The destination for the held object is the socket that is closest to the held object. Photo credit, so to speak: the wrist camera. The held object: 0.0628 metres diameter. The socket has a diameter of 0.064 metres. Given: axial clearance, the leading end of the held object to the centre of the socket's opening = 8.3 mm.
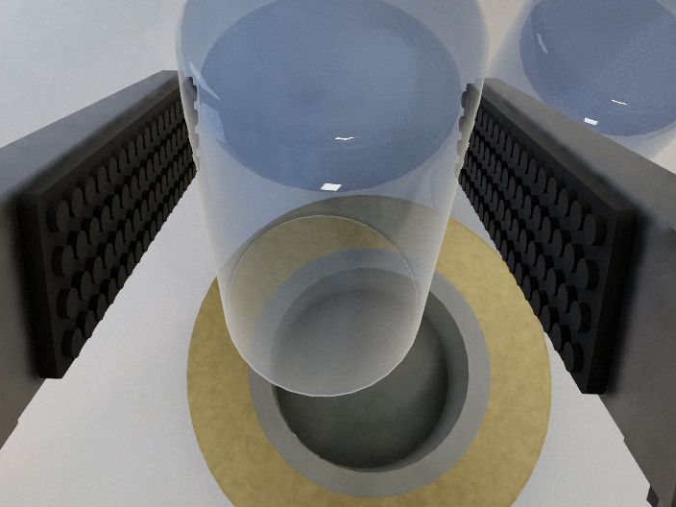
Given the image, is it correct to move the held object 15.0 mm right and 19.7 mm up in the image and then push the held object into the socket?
Not yet. That move goes the wrong way. Swing the held object's rear end 11 deg down in the image, pivoting on its lower end. Move the held object 15.0 mm right and 19.7 mm down in the image. Then guide it straight in.
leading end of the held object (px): (322, 298)
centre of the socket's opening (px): (369, 364)
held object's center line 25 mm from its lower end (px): (324, 265)
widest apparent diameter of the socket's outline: 206 px
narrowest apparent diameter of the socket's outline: 197 px
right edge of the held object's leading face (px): (420, 298)
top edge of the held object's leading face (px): (322, 214)
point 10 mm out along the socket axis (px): (371, 361)
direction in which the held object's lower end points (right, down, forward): [0.00, 0.52, 0.85]
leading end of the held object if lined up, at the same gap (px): (371, 362)
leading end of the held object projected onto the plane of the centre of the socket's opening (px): (322, 303)
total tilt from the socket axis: 11 deg
